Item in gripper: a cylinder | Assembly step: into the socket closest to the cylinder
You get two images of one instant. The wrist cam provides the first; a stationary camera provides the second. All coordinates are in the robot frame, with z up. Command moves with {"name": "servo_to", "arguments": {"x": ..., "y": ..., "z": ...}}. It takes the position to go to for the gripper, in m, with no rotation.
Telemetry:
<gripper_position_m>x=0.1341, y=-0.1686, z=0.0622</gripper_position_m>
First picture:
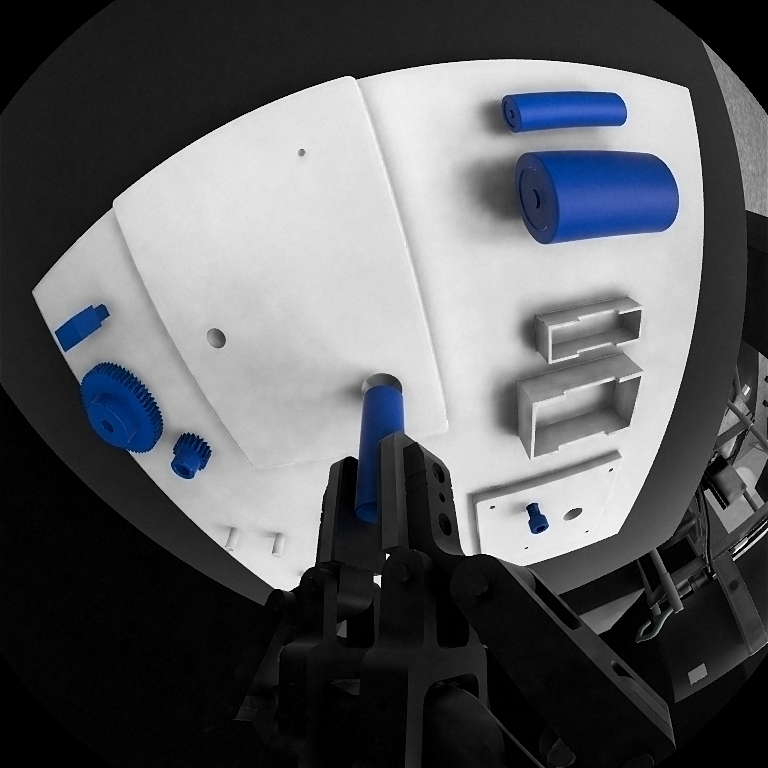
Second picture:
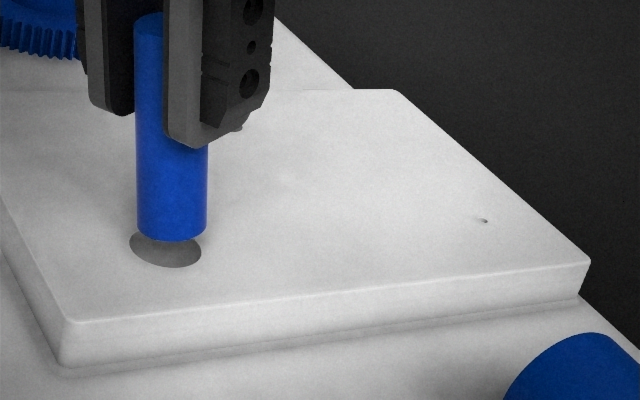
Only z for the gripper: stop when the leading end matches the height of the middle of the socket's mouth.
{"name": "servo_to", "arguments": {"x": 0.1341, "y": -0.1686, "z": 0.0558}}
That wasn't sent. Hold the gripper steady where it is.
{"name": "servo_to", "arguments": {"x": 0.1341, "y": -0.1686, "z": 0.0622}}
